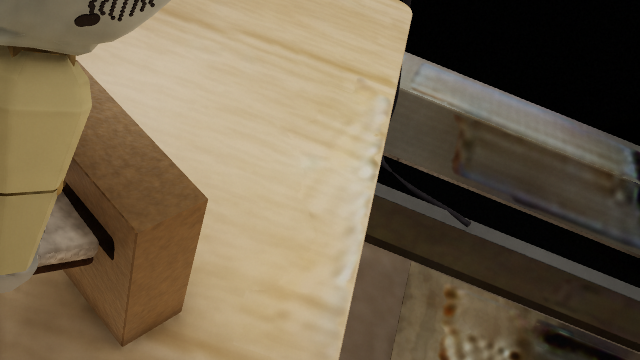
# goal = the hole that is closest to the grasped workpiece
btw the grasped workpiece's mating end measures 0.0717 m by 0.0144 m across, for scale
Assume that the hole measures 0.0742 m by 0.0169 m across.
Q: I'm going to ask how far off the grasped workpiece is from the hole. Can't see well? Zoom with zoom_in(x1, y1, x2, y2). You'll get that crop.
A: zoom_in(0, 80, 220, 300)
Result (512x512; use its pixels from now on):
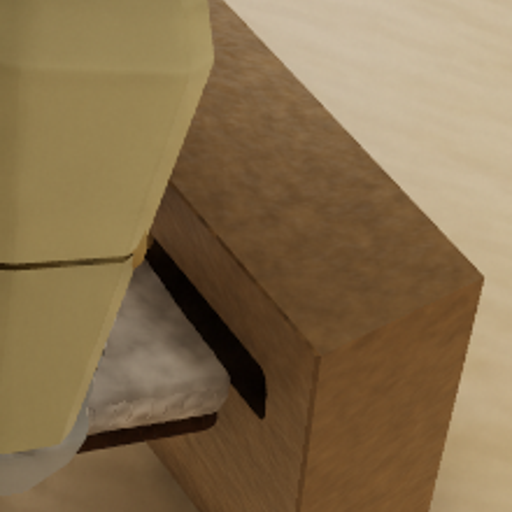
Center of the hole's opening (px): (169, 282)
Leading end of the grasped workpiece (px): (151, 291)
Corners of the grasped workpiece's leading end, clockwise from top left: (87, 167), (242, 378), (219, 425), (69, 213)
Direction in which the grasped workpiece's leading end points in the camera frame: [0.59, -0.06, 0.80]
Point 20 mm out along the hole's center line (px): (78, 319)
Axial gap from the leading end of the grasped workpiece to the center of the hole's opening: 4 mm
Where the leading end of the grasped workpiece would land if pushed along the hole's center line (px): (170, 283)
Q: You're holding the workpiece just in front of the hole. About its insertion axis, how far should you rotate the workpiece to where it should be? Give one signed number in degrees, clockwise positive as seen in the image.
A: +1.5°
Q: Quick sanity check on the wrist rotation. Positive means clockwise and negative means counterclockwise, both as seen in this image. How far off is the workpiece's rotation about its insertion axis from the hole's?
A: -1.5°
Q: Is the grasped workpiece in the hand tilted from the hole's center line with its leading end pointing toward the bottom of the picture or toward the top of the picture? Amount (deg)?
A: 15.4 degrees down
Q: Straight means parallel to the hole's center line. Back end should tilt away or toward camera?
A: away
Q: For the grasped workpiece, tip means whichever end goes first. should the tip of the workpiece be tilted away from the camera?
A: no
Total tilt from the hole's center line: 20.7 degrees
